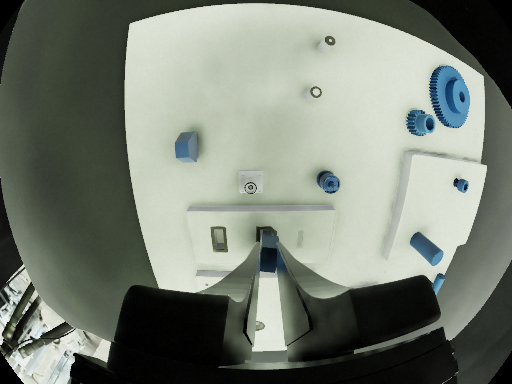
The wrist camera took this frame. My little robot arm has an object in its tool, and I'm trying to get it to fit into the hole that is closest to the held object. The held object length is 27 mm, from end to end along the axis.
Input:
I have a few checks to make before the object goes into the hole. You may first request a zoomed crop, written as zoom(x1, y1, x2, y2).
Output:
zoom(220, 200, 320, 300)
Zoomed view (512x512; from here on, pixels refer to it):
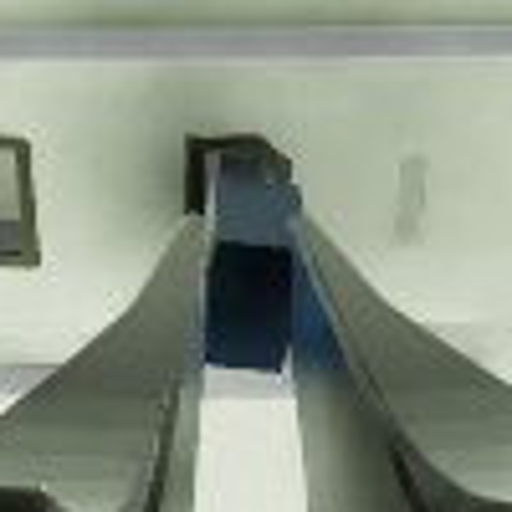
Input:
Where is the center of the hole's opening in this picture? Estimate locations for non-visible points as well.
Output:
[237, 203]
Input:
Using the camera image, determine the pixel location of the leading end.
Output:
[239, 203]
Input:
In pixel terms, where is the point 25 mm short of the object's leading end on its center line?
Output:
[247, 301]
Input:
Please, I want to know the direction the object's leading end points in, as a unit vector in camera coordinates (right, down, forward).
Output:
[0.00, -0.32, 0.95]
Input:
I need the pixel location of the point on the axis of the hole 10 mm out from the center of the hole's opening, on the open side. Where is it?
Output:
[241, 239]
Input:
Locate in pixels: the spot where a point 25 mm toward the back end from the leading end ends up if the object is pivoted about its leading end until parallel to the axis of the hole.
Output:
[249, 301]
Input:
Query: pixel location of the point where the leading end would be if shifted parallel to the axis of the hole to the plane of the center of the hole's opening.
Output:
[239, 201]
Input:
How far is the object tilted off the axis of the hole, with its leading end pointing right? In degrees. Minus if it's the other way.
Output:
+1
